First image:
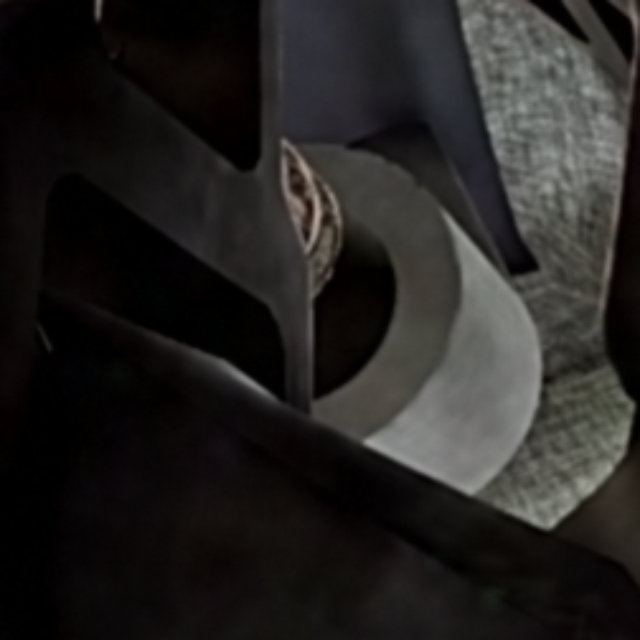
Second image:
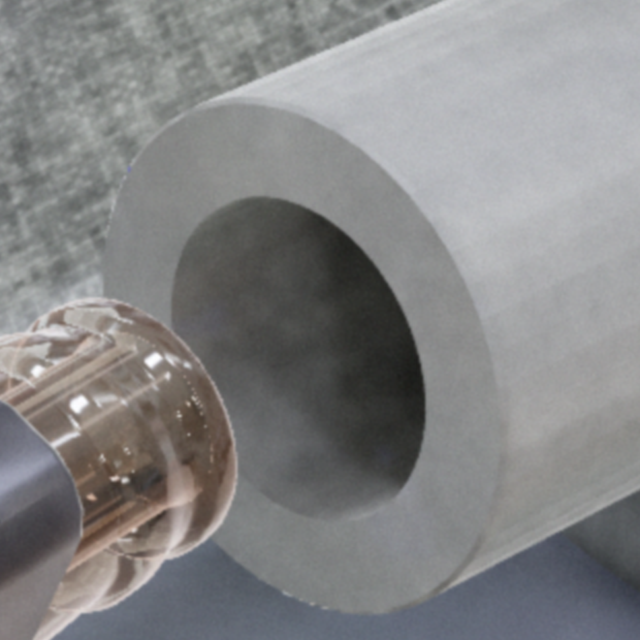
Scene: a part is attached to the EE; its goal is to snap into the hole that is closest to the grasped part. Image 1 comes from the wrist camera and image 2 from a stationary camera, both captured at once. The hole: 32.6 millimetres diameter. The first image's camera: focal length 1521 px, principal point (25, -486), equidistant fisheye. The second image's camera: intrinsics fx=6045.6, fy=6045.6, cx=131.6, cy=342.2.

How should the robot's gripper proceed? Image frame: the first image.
Tilt the part's back end 4 degrees right and 3 degrees down in the image, pivoting on its leading end. Move the part 2.3 mm left and 2.3 mm down in the image. Then push it straight in.
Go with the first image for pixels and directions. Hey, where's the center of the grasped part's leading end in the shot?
(259, 249)
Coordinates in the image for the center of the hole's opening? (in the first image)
(289, 302)
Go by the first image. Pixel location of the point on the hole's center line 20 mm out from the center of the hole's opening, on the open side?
(239, 263)
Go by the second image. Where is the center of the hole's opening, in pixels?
(296, 360)
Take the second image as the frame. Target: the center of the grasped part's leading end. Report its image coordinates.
(142, 417)
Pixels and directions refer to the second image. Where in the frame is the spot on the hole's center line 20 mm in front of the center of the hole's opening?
(151, 428)
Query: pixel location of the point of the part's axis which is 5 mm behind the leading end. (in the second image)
(107, 438)
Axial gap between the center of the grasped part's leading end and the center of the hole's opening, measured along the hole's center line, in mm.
17.8 mm
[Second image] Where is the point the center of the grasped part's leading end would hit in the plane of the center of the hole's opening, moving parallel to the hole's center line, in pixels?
(271, 356)
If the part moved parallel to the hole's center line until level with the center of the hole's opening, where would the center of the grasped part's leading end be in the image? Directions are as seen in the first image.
(302, 284)
